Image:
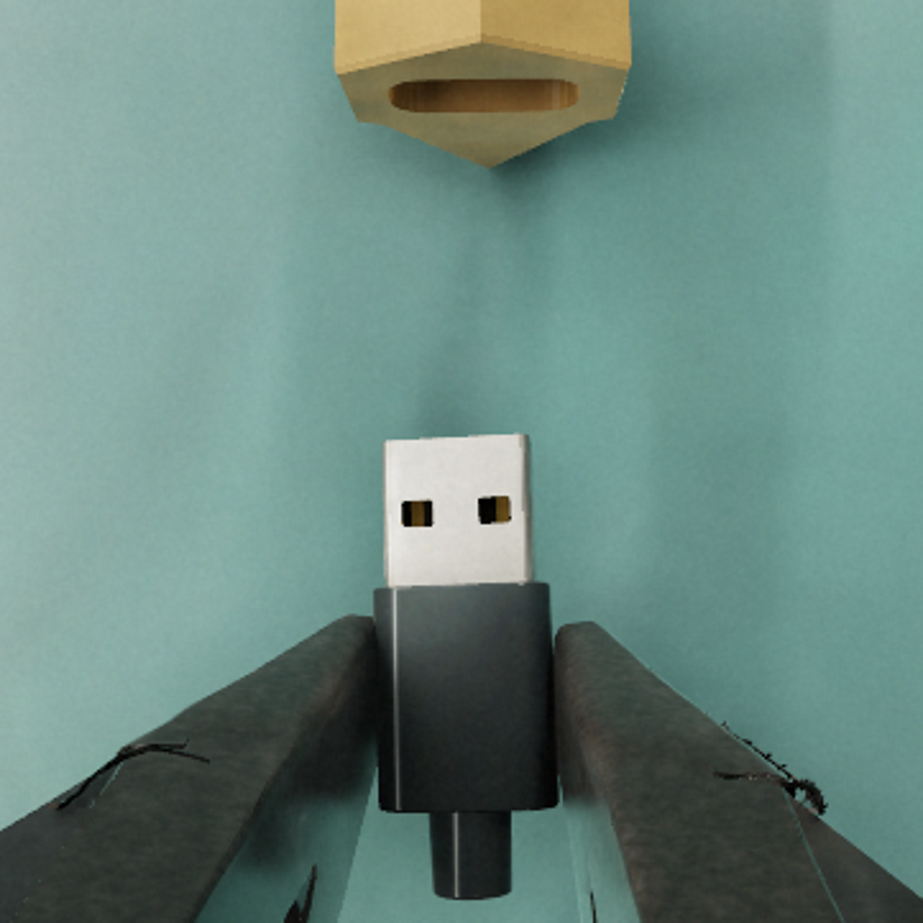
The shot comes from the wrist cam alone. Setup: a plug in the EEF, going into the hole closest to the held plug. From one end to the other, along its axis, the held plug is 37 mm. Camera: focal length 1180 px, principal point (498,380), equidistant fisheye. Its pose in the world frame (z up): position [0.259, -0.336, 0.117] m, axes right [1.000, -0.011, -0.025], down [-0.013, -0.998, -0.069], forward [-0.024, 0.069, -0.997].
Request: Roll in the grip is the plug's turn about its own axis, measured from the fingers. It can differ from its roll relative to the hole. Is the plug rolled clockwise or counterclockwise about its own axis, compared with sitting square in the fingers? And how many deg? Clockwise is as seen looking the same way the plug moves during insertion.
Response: Counterclockwise, 4°
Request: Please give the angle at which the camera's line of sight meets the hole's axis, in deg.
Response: 72°
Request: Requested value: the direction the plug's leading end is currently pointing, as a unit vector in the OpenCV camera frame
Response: [-0.04, -0.97, 0.24]
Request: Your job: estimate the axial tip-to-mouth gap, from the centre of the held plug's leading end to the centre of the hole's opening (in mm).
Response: 31.2 mm
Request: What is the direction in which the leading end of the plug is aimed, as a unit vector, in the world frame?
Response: [-0.03, 0.99, -0.17]
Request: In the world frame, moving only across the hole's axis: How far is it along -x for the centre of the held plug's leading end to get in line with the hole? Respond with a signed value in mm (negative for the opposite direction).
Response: -2.3
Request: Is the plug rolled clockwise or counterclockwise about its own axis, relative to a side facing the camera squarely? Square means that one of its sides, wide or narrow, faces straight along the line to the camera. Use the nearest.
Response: Counterclockwise
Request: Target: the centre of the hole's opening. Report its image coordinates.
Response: (484,96)
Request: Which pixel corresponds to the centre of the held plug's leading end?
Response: (457,442)
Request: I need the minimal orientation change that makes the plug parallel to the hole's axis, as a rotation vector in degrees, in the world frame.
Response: [10, 0, -2]
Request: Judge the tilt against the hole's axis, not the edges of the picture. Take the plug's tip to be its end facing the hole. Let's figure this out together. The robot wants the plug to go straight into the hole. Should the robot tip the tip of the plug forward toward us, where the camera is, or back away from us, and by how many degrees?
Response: Forward toward us, 10 degrees.
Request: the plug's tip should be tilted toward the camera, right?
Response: yes
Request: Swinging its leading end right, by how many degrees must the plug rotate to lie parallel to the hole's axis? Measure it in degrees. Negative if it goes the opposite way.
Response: 1
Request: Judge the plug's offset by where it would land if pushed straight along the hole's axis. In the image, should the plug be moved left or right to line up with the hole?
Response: Right
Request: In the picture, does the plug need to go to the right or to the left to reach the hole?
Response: It needs to go to the right.
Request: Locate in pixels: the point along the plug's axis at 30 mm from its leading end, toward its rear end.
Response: (469,809)
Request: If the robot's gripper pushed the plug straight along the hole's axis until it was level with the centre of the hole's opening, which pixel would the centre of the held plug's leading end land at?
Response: (455,78)
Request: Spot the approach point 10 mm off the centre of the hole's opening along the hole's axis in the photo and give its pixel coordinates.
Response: (485,203)
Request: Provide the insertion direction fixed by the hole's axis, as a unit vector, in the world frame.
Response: [0.00, 1.00, 0.00]
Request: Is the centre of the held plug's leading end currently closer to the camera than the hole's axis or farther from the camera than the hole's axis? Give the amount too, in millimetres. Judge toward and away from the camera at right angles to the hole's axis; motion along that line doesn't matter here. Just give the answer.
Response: Closer, 5.2 mm
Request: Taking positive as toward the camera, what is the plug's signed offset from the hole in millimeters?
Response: +5.2 mm
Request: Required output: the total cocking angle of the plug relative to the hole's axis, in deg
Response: 10°
